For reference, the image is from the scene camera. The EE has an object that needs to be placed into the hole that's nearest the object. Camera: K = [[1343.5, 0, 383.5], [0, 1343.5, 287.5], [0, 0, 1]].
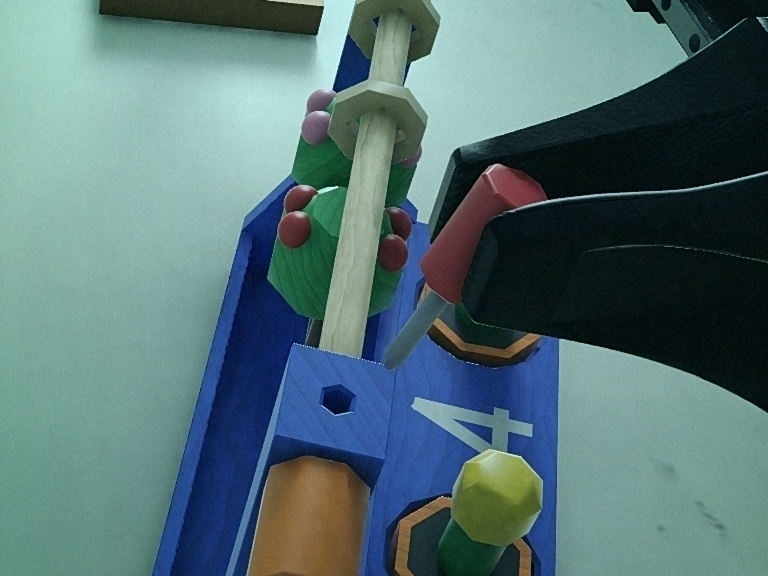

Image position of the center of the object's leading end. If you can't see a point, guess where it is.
(387, 366)
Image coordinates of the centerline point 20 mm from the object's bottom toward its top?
(439, 297)
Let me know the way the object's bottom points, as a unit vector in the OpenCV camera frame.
[-0.47, 0.67, 0.58]
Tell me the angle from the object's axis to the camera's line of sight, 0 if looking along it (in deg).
52°
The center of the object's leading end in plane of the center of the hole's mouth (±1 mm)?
No
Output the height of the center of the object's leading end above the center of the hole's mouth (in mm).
13 mm
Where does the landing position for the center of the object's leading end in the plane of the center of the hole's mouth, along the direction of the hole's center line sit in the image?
(372, 407)
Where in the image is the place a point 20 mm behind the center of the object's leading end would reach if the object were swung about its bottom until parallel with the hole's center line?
(413, 298)
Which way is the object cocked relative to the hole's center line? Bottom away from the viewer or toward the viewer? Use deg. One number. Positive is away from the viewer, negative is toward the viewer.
-9
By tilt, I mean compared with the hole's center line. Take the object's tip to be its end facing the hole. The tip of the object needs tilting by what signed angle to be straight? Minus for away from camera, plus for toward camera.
-9°
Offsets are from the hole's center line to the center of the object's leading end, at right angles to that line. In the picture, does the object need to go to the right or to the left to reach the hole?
It needs to go to the left.
